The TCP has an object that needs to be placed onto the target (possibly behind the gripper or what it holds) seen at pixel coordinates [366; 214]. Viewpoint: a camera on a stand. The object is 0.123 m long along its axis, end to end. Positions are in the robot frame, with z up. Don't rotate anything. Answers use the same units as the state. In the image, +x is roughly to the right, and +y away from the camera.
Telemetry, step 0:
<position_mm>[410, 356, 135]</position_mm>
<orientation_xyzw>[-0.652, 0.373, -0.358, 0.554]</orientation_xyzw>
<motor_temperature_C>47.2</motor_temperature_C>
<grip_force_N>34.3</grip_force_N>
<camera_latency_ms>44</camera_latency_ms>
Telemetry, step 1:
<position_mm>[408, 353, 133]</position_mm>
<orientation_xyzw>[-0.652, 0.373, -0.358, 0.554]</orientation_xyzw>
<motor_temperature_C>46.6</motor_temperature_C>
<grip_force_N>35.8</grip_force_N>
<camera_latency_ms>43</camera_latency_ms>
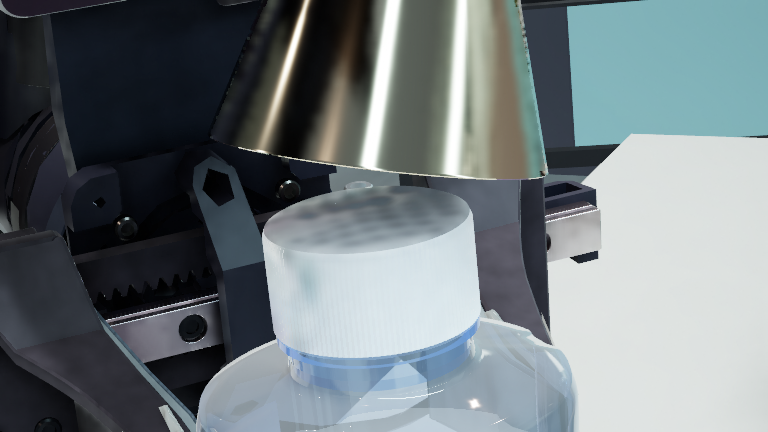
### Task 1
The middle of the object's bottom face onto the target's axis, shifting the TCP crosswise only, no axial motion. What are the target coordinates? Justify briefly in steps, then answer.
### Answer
Now at [408, 353, 133]
Move by [-2, 6, 0]
x: 408 - 2 = 406
y: 353 + 6 = 359
z: 133 + 0 = 133
Answer: [406, 359, 133]
